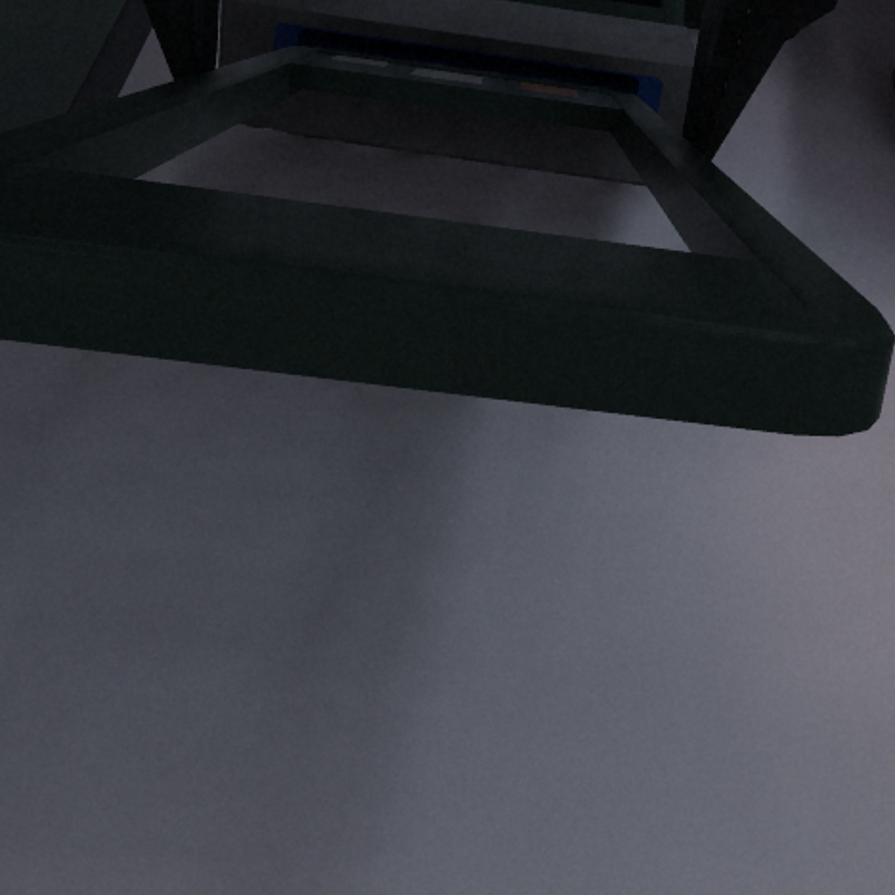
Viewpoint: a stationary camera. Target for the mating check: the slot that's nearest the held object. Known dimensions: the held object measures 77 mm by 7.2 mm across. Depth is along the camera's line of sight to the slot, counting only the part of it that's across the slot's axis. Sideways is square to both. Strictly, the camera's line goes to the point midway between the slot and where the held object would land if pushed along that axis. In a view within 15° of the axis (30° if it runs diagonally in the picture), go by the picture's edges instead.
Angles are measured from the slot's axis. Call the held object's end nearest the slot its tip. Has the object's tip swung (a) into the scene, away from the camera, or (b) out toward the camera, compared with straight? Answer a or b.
a

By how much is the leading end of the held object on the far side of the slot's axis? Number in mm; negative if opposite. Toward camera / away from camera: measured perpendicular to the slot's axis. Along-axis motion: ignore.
2

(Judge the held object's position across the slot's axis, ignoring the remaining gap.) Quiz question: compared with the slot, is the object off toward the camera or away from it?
Away from it

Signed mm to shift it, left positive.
1 mm

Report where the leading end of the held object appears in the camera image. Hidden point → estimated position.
(464, 84)

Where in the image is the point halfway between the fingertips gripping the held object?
(443, 145)

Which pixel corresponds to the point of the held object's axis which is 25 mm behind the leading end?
(459, 96)

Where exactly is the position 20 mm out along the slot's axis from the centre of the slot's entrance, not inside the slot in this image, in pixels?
(455, 91)

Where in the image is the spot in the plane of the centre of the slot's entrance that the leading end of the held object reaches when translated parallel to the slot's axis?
(467, 78)

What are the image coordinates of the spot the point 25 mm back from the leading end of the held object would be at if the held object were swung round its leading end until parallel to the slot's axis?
(448, 114)
